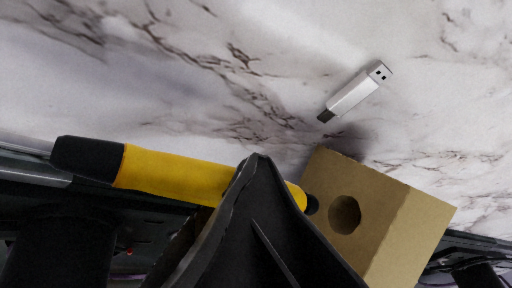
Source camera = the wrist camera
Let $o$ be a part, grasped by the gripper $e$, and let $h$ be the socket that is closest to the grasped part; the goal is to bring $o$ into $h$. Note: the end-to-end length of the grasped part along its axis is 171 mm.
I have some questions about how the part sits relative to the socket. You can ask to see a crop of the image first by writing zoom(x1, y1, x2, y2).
zoom(290, 180, 390, 280)
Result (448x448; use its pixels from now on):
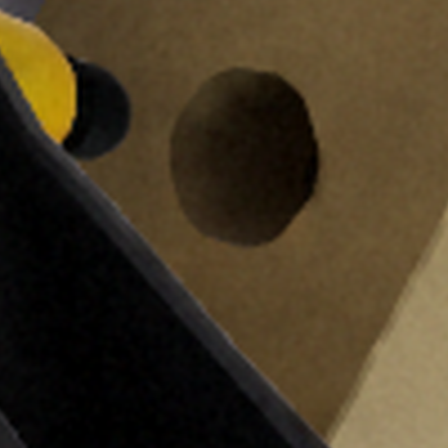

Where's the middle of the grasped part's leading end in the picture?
(108, 116)

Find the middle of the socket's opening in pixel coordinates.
(239, 154)

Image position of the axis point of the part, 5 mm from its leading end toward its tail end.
(80, 110)

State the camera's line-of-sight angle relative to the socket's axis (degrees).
38°

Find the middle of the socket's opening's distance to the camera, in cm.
16.8 cm

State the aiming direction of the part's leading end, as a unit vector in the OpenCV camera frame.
[0.80, 0.27, 0.54]

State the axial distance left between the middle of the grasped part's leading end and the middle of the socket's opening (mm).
16.4 mm

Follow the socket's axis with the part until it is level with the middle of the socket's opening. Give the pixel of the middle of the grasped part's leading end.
(193, 140)

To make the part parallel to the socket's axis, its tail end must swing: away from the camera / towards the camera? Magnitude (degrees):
Away, 1°

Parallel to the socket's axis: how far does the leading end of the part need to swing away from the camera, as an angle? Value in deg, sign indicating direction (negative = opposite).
-1

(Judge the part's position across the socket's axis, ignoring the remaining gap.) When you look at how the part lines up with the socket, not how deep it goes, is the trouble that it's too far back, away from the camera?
Yes

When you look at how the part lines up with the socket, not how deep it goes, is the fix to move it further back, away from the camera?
No
